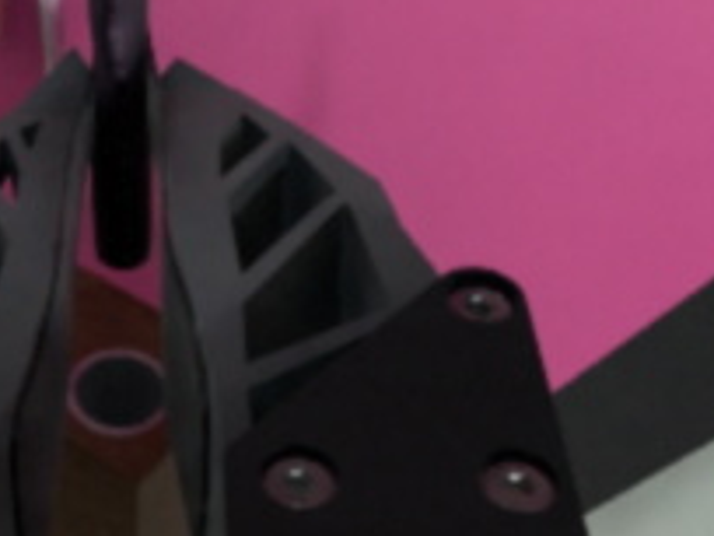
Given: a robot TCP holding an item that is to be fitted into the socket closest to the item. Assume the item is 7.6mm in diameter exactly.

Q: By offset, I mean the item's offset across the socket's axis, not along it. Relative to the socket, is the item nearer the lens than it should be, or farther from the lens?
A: Farther

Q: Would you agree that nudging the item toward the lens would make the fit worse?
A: No

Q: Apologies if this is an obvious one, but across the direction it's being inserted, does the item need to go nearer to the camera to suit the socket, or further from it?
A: nearer

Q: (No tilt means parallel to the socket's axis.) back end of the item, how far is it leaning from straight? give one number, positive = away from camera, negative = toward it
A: +5.2°
